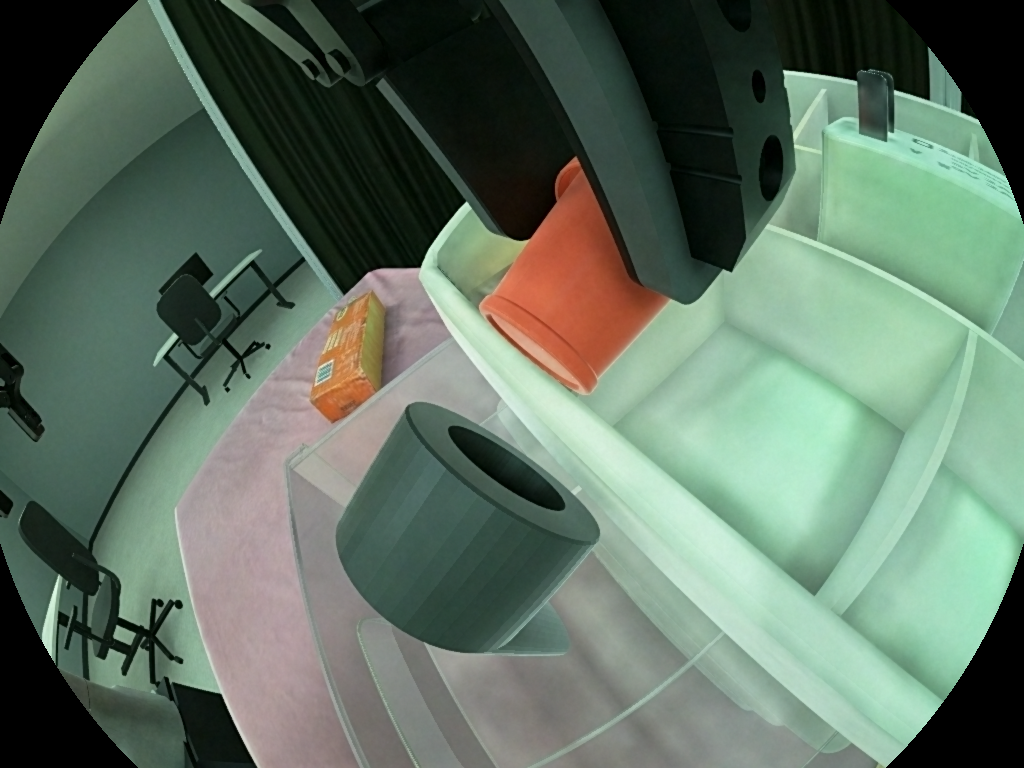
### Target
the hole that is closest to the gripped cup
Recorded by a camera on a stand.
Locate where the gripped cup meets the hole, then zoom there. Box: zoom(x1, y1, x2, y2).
zoom(170, 180, 710, 720)
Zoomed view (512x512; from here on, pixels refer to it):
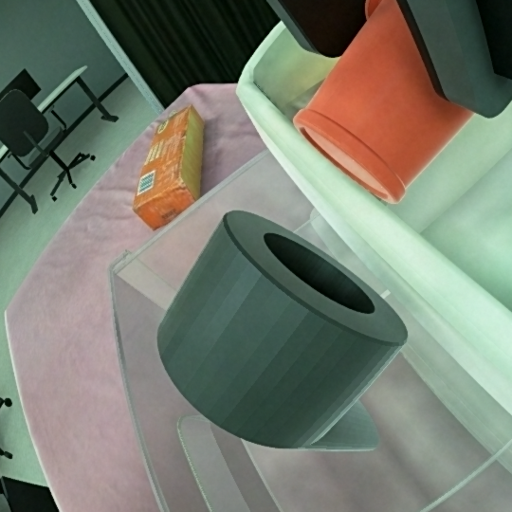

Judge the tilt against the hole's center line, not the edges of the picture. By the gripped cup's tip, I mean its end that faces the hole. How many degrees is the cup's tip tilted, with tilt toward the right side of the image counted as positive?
-4°

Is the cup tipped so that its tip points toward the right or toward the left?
Its tip points toward the left.

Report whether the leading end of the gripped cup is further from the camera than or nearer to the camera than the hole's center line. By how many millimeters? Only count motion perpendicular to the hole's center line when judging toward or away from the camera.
nearer, 15.2 mm

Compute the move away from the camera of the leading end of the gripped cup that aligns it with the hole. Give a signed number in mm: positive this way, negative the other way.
15.2

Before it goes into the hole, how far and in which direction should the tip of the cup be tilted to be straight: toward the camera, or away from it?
4° away from the camera

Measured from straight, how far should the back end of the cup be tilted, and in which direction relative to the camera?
4°, toward the camera
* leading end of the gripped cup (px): [343, 163]
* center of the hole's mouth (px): [320, 271]
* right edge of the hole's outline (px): [374, 307]
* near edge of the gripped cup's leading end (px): [345, 151]
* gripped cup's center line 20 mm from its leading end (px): [416, 73]
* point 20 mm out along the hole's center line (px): [376, 190]
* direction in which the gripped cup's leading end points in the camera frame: [-0.63, 0.78, -0.03]
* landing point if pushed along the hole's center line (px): [274, 264]
